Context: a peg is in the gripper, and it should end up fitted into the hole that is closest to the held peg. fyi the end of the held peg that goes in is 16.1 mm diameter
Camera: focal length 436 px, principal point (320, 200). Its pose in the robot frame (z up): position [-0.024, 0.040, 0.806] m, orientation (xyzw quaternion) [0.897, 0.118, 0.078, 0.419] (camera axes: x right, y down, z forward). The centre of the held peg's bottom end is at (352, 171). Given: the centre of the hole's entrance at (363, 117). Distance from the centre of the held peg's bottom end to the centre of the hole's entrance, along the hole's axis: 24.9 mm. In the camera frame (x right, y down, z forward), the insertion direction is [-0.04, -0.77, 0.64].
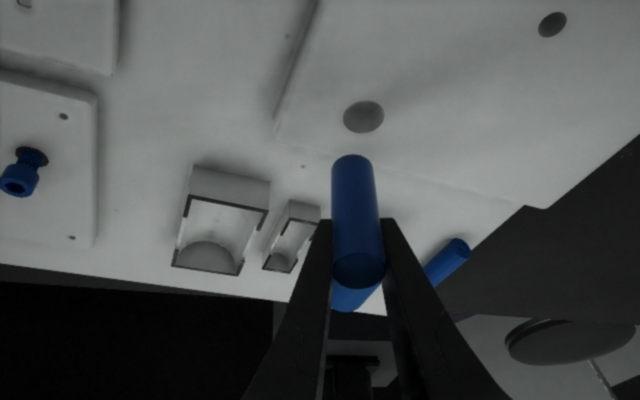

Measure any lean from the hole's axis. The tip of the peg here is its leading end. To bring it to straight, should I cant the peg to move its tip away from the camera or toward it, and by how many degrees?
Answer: Tip toward the camera, 11°
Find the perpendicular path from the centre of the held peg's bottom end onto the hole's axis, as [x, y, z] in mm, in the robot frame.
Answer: [5.0, 6.5, 0.0]
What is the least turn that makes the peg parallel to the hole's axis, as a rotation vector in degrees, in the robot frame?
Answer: [9, 6, 0]
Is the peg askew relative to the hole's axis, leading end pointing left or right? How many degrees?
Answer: 1° right
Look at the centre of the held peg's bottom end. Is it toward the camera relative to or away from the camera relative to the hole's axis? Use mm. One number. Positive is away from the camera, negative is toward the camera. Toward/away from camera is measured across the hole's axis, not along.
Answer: 3.7
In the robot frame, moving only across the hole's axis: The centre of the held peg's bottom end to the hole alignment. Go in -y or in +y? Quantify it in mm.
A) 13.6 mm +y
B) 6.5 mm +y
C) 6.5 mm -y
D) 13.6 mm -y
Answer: B
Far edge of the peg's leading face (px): (354, 187)
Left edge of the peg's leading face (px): (331, 174)
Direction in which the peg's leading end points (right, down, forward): [0.01, -0.64, 0.77]
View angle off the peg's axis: 36°
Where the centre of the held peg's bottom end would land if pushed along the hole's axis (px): (346, 127)
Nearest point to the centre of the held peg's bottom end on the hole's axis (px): (370, 161)
